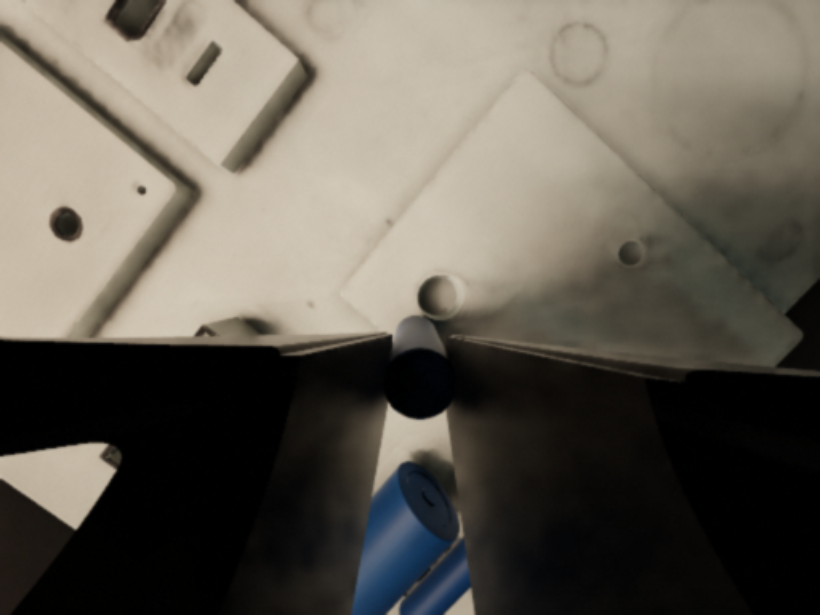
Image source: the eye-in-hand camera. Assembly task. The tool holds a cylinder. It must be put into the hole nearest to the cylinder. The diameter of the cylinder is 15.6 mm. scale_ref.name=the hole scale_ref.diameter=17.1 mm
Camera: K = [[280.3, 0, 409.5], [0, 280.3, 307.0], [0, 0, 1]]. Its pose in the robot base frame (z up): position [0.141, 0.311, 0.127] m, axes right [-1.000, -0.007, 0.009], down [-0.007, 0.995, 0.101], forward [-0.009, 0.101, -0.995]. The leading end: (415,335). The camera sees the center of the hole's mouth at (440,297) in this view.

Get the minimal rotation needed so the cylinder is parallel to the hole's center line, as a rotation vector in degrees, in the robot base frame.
[1, -1, 0]
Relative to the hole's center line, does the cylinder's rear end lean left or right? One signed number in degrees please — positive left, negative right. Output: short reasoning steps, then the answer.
Leading end at (415,335)
30 mm back along its center line: (417,358)
If it were straight, that would be at (418,357)
The difference has a component of 1.1 px left
At about 3.63 px/mm, that's 1.1 / 3.63 = 0.3 mm
Its rear end leans asin(0.3 / 30) = 1° that way, so its leading end points right
So: 1
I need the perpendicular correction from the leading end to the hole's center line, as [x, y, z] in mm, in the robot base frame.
[-9.3, -14.3, 0.0]
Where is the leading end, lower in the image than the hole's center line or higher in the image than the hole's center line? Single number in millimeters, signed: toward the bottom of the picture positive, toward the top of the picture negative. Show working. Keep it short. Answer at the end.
Leading end at (415,335), hole at (440,297)
Gap along the axis ≈ 1.2 mm
Pushed straight in, it lands at (415,334)
Its miss has a component of 36.8 px toward the bottom of the picture
Scale that way ≈ 2.58 px/mm
Offset = 36.8 / 2.58 = 14.3 mm
So: 14.3
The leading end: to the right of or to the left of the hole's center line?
Left
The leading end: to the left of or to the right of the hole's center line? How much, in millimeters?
Left, 9.4 mm
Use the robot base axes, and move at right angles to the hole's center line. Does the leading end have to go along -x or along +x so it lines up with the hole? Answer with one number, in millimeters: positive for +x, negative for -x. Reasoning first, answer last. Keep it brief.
Move right ≈ 9.4 mm, along [-1.00, -0.01, 0.00]
Move toward the bottom of the picture ≈ -14.3 mm, along [-0.01, 1.00, 0.00]
x: 9.4 × -1.0 + -14.3 × -0.01 = -9.3 mm
So: -9.3
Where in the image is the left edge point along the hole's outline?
(417,297)
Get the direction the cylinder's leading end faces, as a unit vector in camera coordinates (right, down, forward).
[0.00, -0.11, 0.99]
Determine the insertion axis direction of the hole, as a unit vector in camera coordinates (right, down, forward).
[-0.01, -0.10, 0.99]
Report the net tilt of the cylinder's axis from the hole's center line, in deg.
1 degree
